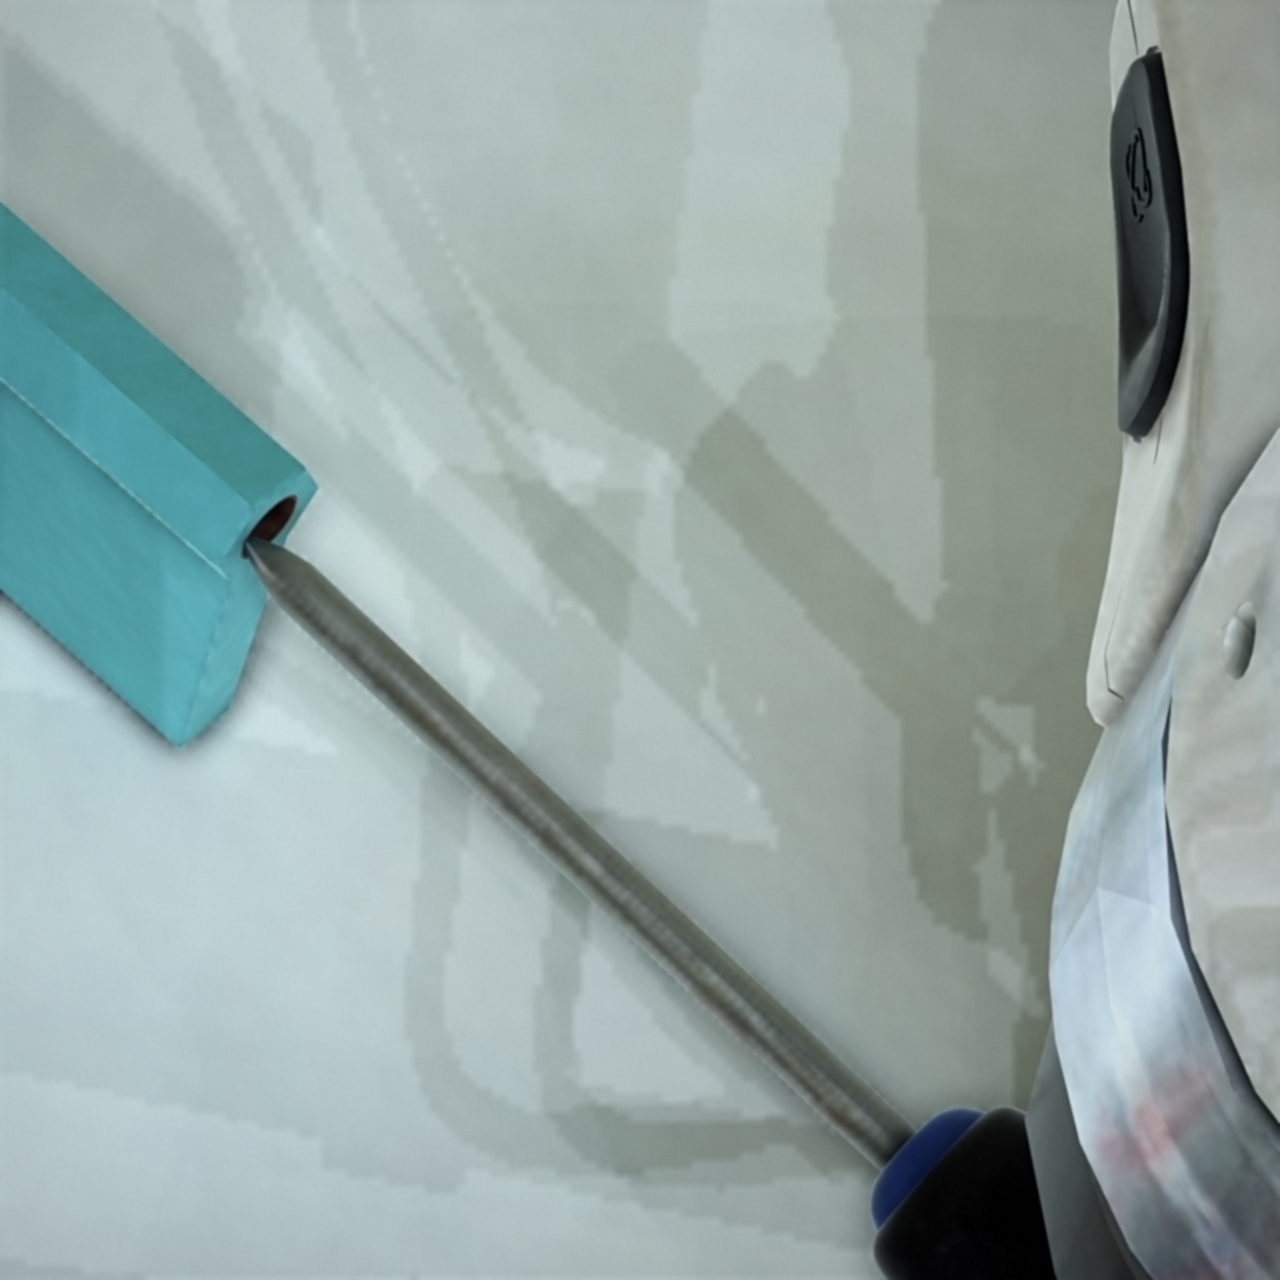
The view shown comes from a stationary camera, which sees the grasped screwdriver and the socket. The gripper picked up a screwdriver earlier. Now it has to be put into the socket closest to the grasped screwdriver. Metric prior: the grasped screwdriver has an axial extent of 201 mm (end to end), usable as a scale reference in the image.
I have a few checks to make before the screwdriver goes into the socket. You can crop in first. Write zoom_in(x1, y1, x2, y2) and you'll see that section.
zoom_in(180, 420, 430, 670)
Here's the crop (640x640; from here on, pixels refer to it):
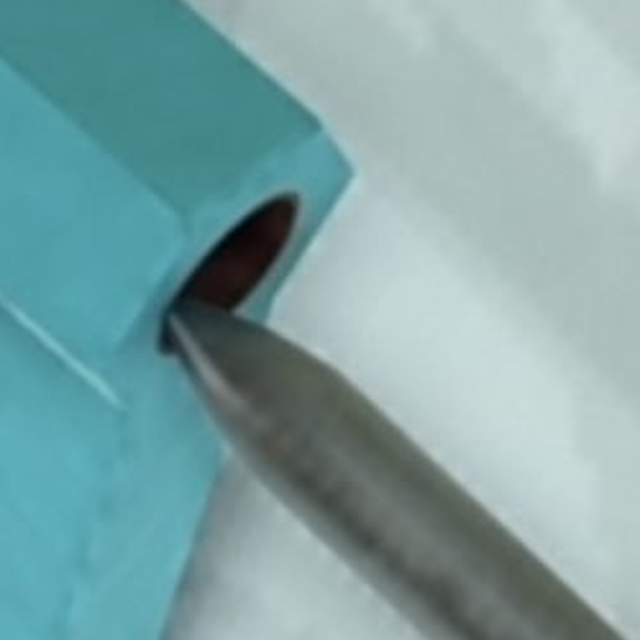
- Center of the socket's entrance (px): (228, 273)
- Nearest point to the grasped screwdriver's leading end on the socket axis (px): (233, 278)
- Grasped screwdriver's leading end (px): (172, 308)

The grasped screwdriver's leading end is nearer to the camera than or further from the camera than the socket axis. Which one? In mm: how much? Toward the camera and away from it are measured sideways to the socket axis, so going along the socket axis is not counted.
Nearer, 4.0 mm

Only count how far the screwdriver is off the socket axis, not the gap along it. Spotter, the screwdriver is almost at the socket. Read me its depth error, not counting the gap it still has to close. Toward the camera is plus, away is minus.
+4.0 mm
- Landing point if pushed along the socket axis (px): (167, 304)

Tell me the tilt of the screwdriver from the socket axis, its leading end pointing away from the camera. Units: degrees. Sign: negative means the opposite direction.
-4

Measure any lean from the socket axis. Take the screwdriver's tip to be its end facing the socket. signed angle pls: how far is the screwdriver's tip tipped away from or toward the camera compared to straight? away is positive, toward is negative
-4°

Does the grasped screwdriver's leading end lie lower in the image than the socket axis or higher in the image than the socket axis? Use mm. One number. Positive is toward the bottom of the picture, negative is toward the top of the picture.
2.8

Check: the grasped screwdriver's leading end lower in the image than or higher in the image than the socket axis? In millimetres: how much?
Lower, 2.8 mm
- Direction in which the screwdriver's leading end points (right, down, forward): [-0.73, -0.66, 0.15]
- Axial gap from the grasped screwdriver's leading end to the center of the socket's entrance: 0.3 mm

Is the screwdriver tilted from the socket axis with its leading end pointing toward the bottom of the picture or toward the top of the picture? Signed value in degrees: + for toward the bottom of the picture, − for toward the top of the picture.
-1
